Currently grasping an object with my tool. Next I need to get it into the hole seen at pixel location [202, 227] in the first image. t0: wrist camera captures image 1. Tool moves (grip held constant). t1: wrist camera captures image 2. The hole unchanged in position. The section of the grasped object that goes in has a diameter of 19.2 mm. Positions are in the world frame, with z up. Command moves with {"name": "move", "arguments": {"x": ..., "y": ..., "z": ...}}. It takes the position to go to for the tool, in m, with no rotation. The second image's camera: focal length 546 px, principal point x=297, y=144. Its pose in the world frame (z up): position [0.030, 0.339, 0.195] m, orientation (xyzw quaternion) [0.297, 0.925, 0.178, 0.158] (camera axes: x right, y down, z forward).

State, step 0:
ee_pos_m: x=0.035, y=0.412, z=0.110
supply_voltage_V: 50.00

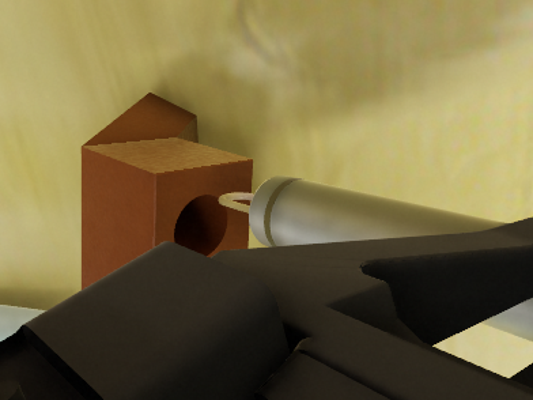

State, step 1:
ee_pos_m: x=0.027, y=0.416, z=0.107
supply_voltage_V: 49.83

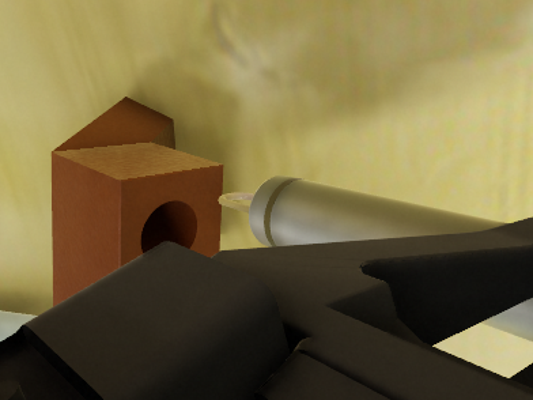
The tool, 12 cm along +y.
{"name": "move", "arguments": {"x": 0.027, "y": 0.536, "z": 0.107}}
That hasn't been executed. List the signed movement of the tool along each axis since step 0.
x=-0.008, y=0.004, z=-0.003
